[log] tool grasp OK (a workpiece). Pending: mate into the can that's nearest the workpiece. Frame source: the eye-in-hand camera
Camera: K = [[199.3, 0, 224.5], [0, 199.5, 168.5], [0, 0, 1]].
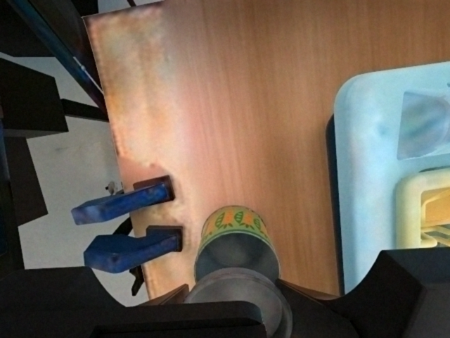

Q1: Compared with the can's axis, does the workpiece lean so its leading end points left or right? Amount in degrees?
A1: left, 1°

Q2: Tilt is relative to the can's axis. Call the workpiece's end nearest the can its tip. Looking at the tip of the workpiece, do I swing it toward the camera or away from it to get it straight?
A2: Away

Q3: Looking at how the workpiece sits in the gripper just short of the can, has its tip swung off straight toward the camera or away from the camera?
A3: Its tip has swung 3° toward the camera.

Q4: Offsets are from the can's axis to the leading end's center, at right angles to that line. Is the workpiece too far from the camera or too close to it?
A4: Too far from the camera, by 7 mm.

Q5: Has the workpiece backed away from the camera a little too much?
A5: Yes

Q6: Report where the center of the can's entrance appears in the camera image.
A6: (237, 272)

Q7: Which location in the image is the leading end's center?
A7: (234, 310)

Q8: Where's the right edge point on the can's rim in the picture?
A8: (279, 270)

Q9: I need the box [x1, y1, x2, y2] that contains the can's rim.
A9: [196, 233, 278, 308]

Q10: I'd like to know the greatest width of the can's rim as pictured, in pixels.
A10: 83 px

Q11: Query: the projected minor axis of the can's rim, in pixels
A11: 75 px

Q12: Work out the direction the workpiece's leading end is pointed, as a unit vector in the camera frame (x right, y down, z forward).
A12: [-0.01, -0.19, 0.98]

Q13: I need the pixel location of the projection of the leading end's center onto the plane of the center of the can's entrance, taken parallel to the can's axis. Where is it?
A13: (233, 281)

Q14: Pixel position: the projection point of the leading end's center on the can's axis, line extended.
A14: (239, 299)

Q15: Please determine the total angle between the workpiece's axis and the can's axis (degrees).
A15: 3°
